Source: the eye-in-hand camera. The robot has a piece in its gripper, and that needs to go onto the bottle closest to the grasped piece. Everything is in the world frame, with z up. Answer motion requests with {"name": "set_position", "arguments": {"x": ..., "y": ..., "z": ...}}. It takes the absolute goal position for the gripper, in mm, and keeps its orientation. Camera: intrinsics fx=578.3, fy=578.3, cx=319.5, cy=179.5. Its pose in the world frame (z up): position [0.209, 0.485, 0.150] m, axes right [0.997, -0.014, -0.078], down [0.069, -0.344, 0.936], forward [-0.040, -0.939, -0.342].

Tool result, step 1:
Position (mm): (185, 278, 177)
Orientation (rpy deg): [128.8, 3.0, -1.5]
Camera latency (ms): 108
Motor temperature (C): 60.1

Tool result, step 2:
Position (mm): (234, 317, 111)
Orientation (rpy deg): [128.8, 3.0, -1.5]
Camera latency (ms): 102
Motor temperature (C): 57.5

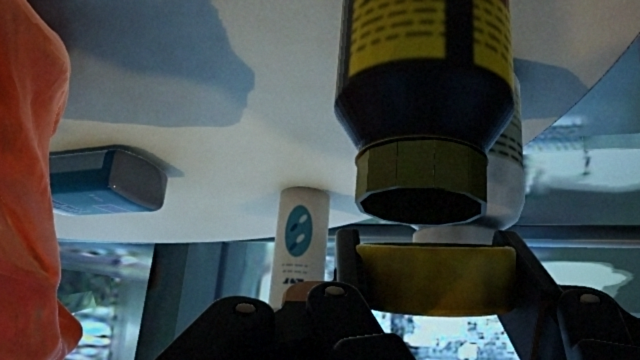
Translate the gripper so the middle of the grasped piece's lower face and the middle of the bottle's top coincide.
{"name": "set_position", "arguments": {"x": 231, "y": 315, "z": 101}}
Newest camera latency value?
102 ms
